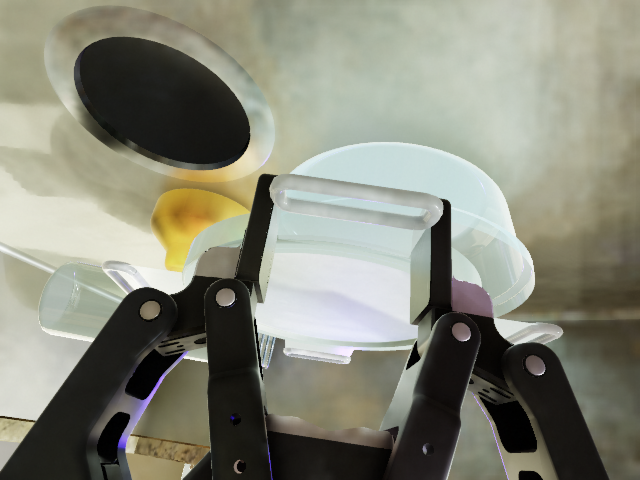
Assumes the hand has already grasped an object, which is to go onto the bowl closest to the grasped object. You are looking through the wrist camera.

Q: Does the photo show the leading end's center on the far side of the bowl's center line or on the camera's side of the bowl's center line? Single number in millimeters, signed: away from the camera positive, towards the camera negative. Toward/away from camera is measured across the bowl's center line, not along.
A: 5.1

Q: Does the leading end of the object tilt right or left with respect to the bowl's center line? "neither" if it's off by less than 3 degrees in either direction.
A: neither

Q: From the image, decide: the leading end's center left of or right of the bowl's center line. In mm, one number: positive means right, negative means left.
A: -26.1

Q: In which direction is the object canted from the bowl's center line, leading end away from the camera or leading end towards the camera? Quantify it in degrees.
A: 0 degrees

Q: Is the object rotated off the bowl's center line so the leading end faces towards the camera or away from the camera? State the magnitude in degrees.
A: 0 degrees

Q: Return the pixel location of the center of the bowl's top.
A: (381, 275)

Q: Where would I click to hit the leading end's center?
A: (330, 287)

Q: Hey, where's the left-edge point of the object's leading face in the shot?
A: (196, 273)

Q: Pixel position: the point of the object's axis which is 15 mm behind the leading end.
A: (327, 314)

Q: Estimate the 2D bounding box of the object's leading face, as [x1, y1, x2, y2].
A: [189, 209, 480, 330]

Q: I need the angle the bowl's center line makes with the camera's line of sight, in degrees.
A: 66 degrees

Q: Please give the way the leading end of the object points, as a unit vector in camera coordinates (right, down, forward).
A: [0.13, -0.87, 0.48]

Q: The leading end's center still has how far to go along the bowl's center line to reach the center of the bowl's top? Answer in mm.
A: 8.0 mm

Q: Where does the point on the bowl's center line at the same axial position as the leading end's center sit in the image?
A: (380, 289)

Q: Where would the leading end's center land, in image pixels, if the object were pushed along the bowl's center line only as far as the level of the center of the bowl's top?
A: (332, 274)
